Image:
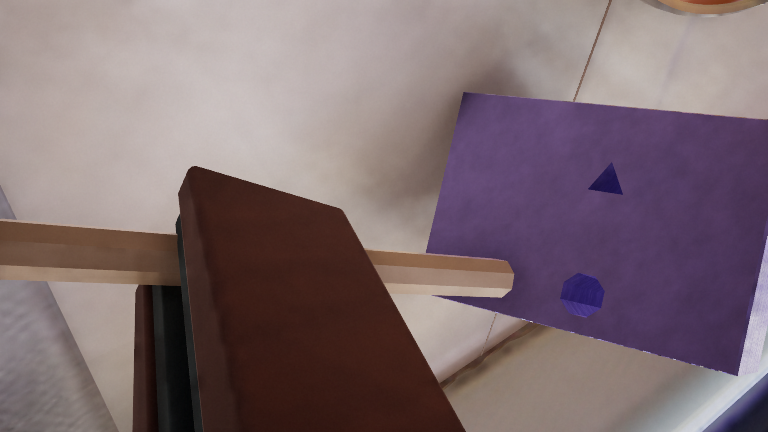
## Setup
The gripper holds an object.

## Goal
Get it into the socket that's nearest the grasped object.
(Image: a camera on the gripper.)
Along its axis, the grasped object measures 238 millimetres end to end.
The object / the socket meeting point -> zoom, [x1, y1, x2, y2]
[350, 110, 630, 390]
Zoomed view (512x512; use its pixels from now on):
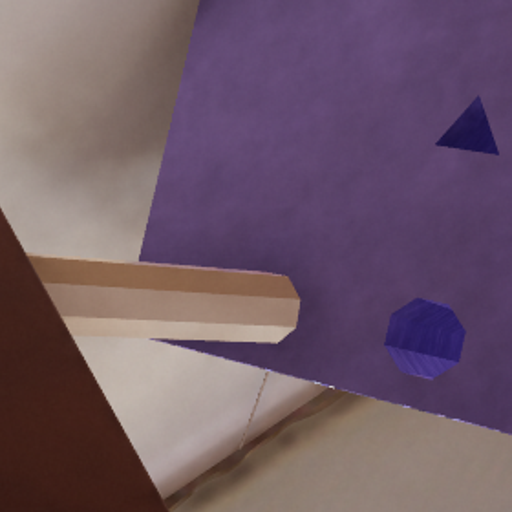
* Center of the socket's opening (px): (424, 338)
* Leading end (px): (272, 307)
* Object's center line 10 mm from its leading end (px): (200, 303)
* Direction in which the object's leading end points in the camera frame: [0.74, 0.09, 0.67]
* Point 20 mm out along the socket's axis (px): (367, 322)
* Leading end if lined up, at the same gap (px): (341, 315)
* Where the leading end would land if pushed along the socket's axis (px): (363, 330)
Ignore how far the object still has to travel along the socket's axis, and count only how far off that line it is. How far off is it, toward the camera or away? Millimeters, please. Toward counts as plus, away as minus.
-7 mm
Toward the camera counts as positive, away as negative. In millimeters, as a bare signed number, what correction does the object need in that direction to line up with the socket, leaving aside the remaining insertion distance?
7
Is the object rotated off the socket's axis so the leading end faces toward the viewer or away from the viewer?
Toward
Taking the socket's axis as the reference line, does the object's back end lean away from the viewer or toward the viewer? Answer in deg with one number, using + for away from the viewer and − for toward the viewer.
16
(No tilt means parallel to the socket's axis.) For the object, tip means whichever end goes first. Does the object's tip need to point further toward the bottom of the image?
Yes
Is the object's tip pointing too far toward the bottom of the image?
No
